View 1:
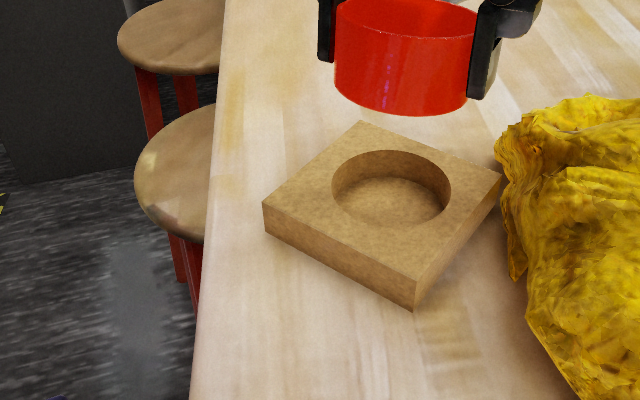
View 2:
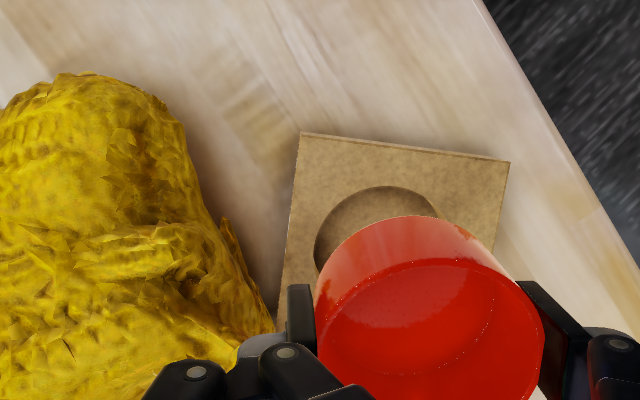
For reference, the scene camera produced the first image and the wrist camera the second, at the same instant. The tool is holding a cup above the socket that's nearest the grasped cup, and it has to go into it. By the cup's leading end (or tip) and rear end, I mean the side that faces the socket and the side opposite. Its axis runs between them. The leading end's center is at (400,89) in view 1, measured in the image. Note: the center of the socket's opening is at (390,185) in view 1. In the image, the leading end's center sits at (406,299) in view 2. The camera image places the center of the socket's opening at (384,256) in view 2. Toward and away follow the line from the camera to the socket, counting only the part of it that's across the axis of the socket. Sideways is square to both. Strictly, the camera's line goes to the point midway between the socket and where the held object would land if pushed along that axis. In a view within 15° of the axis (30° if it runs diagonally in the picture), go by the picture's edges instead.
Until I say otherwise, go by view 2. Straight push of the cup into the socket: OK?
No. Swing the cup's rear end 5 deg right and 8 deg to the near side, pivoting on its leading end. Move the cup 0.6 mm right and 4.1 mm to the far side. Then push it straight in.
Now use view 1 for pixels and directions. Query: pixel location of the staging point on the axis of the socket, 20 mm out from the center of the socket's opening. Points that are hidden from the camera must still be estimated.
(392,155)
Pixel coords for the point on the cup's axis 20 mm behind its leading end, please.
(407,45)
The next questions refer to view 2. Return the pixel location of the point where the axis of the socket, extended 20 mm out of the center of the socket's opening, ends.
(392,270)
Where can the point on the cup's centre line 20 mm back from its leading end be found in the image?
(418,335)
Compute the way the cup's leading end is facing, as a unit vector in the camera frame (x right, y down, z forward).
[-0.03, -0.35, 0.94]
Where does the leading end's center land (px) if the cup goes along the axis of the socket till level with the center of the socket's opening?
(378,249)
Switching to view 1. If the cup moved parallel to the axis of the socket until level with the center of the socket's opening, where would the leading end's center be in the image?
(392,190)
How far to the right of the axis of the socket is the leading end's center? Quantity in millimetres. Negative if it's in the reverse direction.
1.1
